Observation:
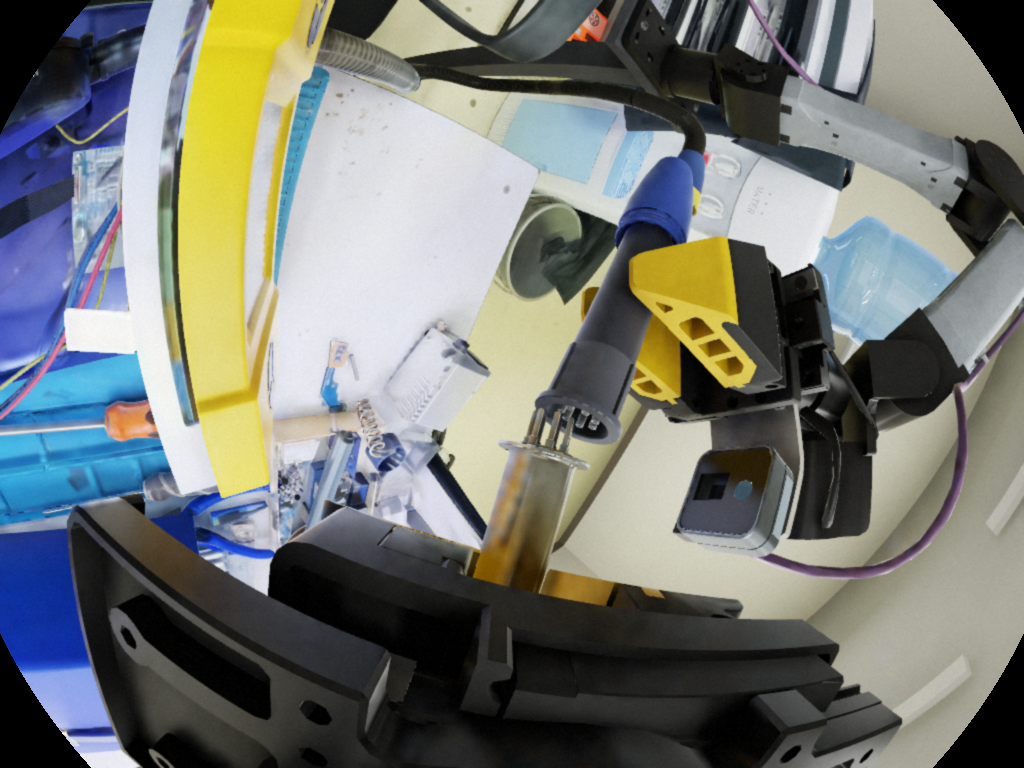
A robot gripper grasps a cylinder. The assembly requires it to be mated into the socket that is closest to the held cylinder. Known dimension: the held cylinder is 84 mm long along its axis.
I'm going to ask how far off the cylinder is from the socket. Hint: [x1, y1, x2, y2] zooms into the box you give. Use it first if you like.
[440, 330, 680, 570]
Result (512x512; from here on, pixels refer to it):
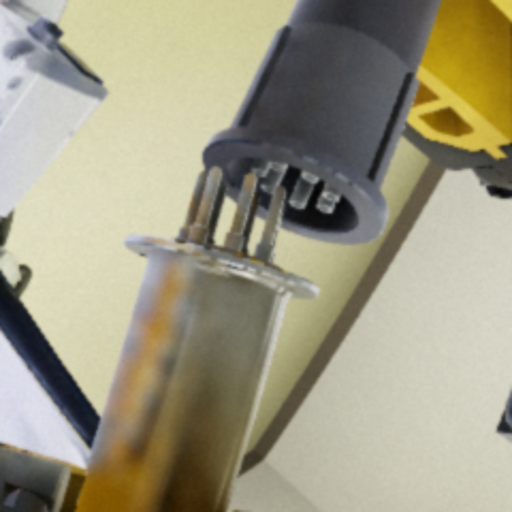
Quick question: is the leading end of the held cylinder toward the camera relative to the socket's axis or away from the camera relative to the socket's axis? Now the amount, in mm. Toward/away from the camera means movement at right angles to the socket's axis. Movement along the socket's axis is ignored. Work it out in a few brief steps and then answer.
Leading end at [245, 181], socket at [290, 196]
Gap along the axis ≈ 2.4 mm
Pushed straight in, it lands at [251, 167]
Its miss has a component of 10.1 px toward the camera
Scale that way ≈ 2.52 px/mm
Offset = 10.1 / 2.52 = 4.0 mm
=> 4.0 mm toward
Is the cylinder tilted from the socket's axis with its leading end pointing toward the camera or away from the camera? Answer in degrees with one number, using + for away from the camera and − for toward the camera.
-9
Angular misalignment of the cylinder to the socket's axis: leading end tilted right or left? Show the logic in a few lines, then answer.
Leading end at [245, 181]
30 mm back along its center line: [189, 380]
If it were straight, that would be at [154, 366]
The difference has a component of 36.9 px right
At about 7.21 px/mm, that's 36.9 / 7.21 = 5.1 mm
Its rear end leans asin(5.1 / 30) = 10° that way, so its leading end points left
=> Left
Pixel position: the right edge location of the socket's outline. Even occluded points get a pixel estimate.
[354, 225]
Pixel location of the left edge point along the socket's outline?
[227, 167]
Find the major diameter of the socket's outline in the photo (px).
139
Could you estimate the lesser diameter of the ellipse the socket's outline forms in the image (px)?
52
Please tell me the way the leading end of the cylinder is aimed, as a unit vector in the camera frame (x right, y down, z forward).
[0.28, -0.93, 0.25]
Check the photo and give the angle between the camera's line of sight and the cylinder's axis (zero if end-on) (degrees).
78
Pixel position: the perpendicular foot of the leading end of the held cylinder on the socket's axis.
[284, 210]
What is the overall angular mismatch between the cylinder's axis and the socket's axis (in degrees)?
14
